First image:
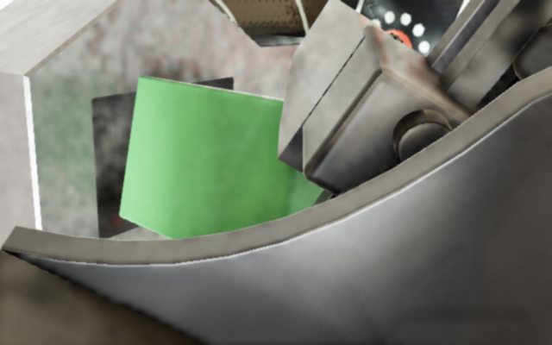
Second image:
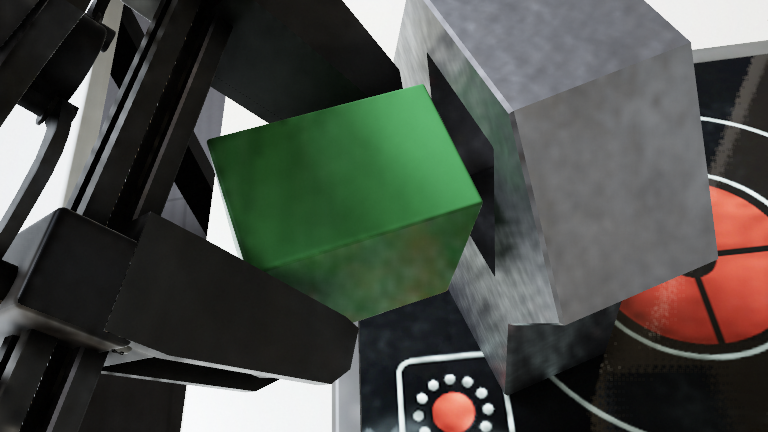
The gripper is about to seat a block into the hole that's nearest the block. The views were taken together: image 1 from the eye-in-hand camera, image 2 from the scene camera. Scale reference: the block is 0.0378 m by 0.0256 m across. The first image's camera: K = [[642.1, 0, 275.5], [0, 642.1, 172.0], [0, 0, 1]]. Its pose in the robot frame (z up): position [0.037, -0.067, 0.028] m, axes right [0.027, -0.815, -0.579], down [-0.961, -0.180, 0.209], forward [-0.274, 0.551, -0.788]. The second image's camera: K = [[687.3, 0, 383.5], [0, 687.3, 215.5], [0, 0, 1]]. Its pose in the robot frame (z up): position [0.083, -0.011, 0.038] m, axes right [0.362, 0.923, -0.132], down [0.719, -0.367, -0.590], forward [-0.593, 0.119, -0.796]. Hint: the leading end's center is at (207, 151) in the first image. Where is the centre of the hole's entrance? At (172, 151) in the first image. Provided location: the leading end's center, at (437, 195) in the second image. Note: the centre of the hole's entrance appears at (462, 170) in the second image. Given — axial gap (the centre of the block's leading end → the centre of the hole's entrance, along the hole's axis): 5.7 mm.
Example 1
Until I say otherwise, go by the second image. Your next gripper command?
Swing the block's rear end 5° toward the bottom of the picture and 6° away from the viewer, pivoting on its leading end. Turn it 12° anticlockwise, as seen from its rear end. Shift the block 2.6 mm toward the top of the picture and 3.0 mm toward the viewer. Then push it straight in.
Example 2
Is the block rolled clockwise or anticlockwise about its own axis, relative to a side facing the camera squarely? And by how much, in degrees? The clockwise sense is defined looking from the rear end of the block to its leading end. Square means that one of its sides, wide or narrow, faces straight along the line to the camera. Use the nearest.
Anticlockwise, 26°
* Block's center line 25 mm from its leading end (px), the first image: (301, 178)
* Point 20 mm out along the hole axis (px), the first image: (252, 169)
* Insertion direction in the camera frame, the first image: [-0.82, -0.18, 0.55]
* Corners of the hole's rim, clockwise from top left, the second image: (426, 51), (493, 147), (495, 277), (441, 186)
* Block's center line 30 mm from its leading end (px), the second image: (286, 241)
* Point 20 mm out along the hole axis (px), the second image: (364, 209)
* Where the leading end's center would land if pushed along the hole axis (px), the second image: (464, 184)
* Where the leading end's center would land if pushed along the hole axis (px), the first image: (185, 146)
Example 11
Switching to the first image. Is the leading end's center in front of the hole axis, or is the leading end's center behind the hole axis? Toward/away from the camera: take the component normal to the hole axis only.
Behind
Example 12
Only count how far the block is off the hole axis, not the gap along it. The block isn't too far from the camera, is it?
Yes, it is.
